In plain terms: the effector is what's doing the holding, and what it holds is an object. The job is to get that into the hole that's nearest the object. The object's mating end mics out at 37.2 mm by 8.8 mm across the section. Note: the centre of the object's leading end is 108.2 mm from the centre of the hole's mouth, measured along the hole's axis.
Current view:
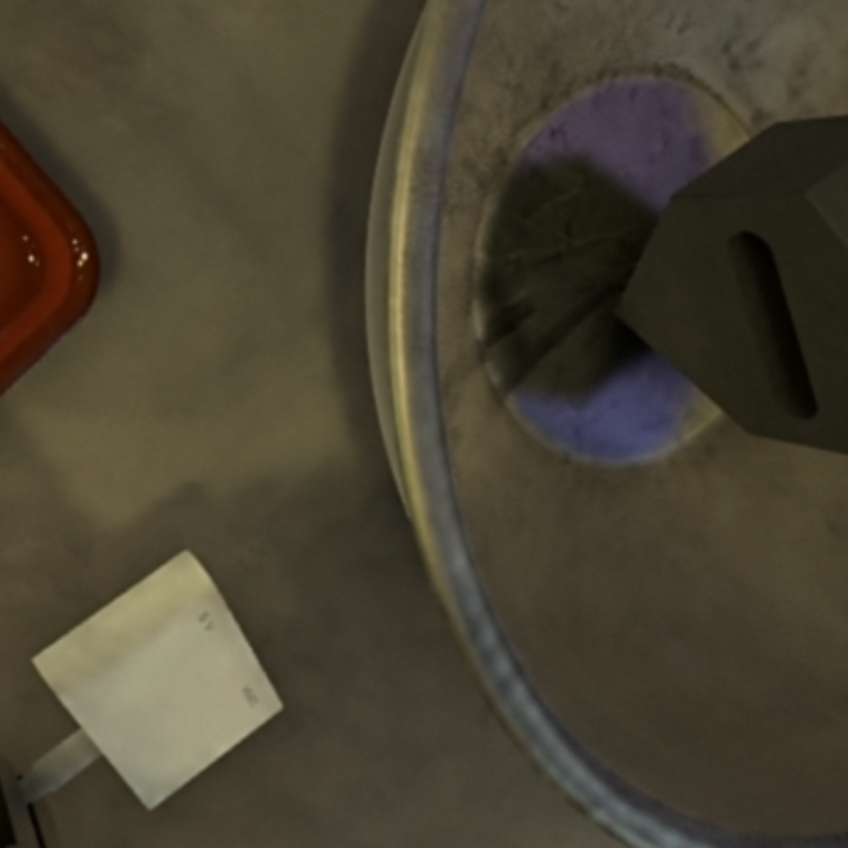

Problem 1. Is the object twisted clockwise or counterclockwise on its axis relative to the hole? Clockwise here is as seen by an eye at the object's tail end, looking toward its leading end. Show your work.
Across its leading end, its midline runs from (223, 618) to (251, 648)
Matched to the hole, that would run from (227, 624) to (247, 642)
So it's rolled about 19° clockwise
Final answer: Clockwise
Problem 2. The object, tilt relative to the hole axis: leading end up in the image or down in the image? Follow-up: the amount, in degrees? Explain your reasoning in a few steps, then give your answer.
Leading end at (237, 633)
30 mm back along its center line: (73, 754)
If it were straight, that would be at (73, 753)
The difference has a component of 0.6 px down in the image
At about 6.79 px/mm, that's 0.6 / 6.79 = 0.1 mm
Its tail end leans asin(0.1 / 30) = 0° that way
Final answer: 0°
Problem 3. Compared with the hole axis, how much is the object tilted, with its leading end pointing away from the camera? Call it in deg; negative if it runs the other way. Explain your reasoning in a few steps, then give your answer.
If it were straight, the object would be seen about 83° from end-on
It's seen about 84° from end-on
Its tail end leans 84 - 83 = 1° away from the camera, so its leading end points toward the camera
Final answer: -1
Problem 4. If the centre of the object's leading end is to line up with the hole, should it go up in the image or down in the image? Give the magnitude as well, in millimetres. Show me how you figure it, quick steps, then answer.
Leading end at (237, 633), hole at (773, 329)
Gap along the axis ≈ 108.2 mm
Pushed straight in, it lands at (730, 270)
Its miss has a component of 72.6 px up in the image
Scale that way ≈ 5.68 px/mm
Offset = 72.6 / 5.68 = 12.8 mm
Final answer: Down, 12.8 mm
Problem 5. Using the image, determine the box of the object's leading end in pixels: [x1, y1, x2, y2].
[186, 549, 282, 707]
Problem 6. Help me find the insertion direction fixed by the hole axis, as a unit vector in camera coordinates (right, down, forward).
[0.79, -0.57, 0.24]
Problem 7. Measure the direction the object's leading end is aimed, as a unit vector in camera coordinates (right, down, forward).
[0.79, -0.58, 0.22]
